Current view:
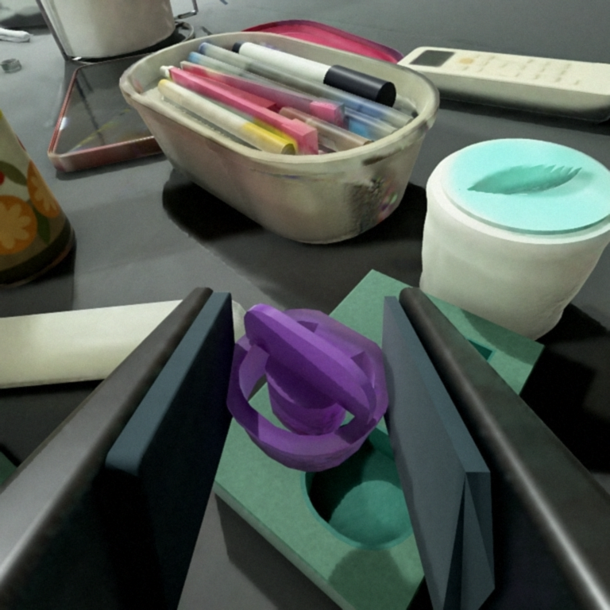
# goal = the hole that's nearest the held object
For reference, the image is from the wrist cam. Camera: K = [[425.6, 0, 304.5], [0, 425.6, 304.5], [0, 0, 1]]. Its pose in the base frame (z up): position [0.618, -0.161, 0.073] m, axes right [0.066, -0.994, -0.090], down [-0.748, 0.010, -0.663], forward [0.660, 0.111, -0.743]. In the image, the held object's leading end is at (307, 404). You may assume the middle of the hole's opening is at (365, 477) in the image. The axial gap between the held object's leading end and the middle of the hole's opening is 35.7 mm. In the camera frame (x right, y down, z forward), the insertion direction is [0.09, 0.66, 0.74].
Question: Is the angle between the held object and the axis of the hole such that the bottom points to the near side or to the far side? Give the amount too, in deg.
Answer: 0°

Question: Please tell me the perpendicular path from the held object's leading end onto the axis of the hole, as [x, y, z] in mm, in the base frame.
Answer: [-0.7, -11.6, 0.0]

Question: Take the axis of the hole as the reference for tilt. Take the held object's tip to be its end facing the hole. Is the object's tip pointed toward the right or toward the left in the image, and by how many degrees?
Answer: Toward the left, 4°

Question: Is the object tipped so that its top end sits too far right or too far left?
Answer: right

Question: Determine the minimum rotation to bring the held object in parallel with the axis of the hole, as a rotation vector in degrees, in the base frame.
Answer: [-4, 0, 0]

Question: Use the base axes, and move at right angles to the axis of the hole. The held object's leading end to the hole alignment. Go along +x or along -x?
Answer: -x

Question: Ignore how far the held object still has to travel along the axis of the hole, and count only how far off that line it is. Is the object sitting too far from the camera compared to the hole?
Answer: Yes

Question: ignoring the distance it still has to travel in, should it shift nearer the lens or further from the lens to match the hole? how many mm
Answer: nearer the lens, 1.6 mm

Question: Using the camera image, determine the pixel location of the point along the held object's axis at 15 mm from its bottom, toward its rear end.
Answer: (306, 361)

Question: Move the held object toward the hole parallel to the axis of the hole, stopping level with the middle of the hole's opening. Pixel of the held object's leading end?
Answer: (319, 473)

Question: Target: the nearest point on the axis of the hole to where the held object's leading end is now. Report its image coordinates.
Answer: (368, 409)
